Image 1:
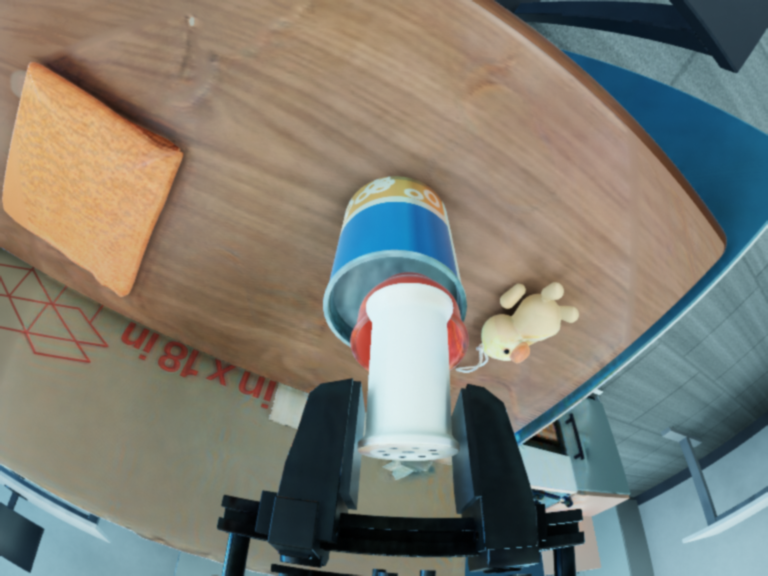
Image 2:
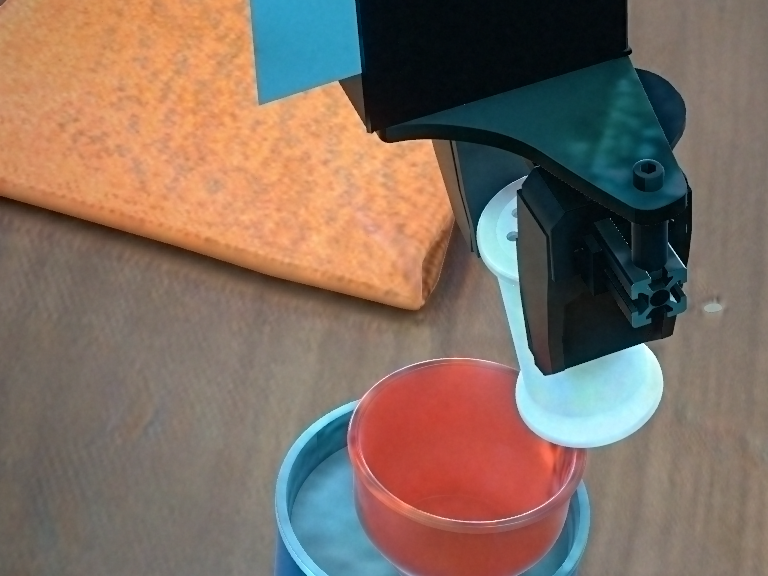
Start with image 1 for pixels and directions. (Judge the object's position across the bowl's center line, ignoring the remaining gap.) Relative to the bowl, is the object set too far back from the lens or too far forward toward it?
Too far forward toward the lens, 26.2 mm.
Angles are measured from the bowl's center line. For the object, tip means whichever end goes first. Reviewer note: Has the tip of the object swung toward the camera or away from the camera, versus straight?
The tip has swung 16° toward the camera.
